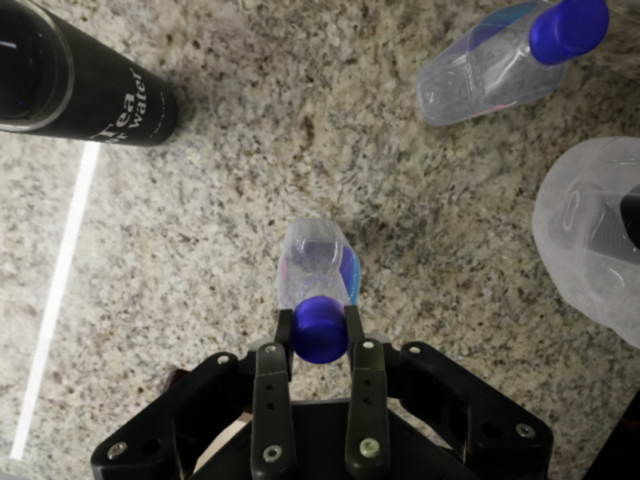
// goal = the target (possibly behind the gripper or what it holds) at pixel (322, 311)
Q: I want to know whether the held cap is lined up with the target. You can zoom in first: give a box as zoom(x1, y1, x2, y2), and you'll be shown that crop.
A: zoom(270, 240, 380, 350)
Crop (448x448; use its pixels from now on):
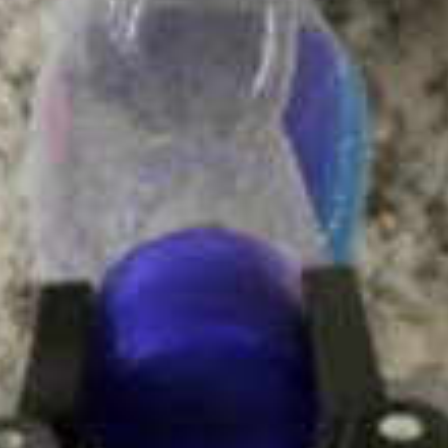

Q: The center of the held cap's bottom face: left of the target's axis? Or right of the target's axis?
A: Left

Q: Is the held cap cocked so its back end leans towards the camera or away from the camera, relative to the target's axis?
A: Away

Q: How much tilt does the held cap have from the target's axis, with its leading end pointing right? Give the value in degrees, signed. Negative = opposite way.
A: +2

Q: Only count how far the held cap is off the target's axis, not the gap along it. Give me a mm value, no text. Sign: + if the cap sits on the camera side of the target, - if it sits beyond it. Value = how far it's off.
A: 2.8
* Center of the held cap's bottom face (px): [202, 318]
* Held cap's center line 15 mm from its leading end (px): [205, 393]
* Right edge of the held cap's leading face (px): [312, 308]
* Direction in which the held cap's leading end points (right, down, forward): [-0.03, -0.44, 0.90]
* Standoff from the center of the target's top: 15.1 mm
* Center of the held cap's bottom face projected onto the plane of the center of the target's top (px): [197, 274]
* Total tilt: 14°
